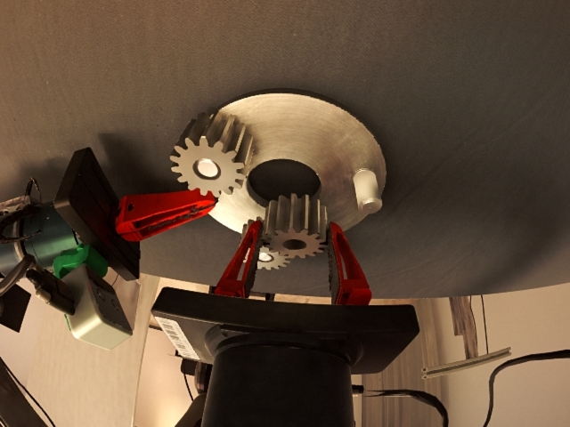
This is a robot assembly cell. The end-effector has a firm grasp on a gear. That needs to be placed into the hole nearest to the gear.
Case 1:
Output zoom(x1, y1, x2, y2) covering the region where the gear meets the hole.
zoom(210, 120, 390, 300)
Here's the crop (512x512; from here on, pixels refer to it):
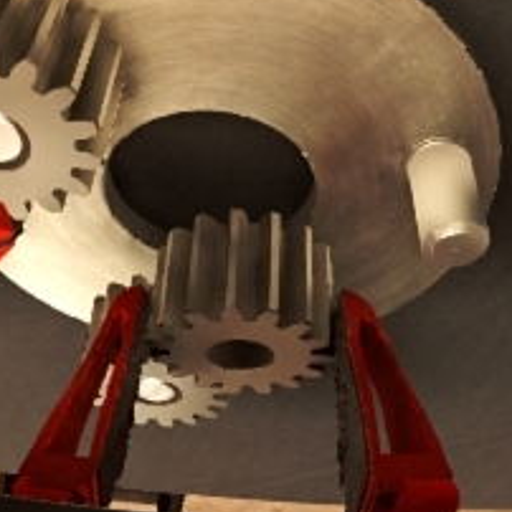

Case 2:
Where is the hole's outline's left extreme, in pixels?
(103, 188)

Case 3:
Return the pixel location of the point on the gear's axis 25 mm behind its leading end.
(240, 353)

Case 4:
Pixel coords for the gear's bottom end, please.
(245, 262)

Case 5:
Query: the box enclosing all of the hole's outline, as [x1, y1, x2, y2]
[103, 112, 317, 261]

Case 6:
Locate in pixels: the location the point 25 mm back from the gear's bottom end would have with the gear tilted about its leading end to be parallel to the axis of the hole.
(241, 349)

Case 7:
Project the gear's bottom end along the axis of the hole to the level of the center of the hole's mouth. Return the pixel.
(246, 235)

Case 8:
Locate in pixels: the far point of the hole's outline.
(207, 261)

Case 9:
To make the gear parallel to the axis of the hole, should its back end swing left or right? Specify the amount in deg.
0°

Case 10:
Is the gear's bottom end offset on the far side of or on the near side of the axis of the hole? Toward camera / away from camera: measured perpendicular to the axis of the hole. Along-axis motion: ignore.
far side

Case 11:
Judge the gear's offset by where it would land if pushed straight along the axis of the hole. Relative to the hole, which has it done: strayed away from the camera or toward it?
away

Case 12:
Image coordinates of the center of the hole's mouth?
(209, 194)

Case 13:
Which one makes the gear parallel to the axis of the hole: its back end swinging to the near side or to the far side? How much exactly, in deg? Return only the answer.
near side, 4°

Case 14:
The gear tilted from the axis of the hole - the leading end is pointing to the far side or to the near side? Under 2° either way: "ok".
near side
